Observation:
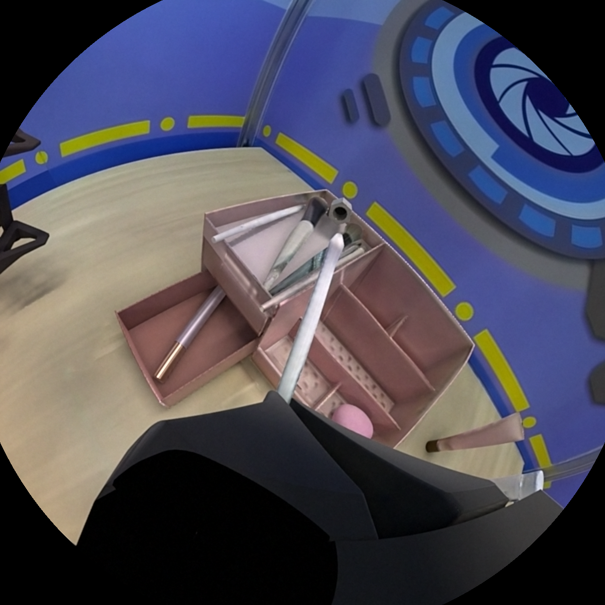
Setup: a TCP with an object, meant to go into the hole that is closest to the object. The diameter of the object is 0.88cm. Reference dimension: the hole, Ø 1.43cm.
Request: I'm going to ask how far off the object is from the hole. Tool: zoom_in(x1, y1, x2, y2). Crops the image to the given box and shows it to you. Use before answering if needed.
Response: zoom_in(280, 180, 380, 280)
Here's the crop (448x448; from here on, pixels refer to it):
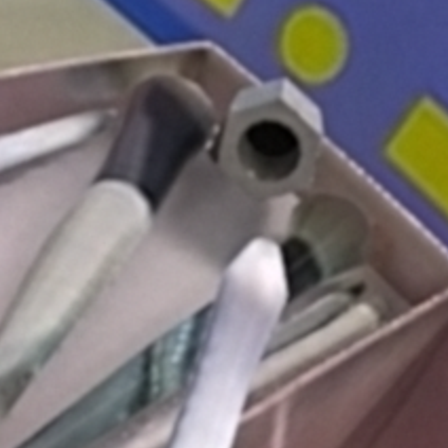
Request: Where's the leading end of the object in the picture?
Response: (264, 249)
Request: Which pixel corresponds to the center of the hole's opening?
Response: (269, 150)
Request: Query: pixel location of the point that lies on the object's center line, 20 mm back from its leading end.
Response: (228, 358)
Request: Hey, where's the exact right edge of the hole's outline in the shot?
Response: (302, 153)
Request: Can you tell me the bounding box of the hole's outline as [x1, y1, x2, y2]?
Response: [236, 119, 301, 182]
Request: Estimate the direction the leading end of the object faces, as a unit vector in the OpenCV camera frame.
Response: [0.31, -0.82, 0.48]
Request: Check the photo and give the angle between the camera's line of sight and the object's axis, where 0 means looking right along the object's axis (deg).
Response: 43
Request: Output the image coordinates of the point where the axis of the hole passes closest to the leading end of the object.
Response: (246, 267)
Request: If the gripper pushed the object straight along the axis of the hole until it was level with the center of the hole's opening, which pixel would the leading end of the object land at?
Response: (280, 140)
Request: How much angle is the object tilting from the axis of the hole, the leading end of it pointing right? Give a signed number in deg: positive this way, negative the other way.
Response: 9
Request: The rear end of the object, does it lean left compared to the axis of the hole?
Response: yes
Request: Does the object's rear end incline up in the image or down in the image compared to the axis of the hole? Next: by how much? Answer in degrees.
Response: 26° down
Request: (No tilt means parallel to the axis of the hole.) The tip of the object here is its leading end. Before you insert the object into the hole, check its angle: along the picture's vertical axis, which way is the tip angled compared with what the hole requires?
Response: Up
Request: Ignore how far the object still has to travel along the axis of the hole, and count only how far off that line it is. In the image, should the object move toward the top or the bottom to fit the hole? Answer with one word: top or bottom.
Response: bottom
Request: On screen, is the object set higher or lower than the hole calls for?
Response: higher
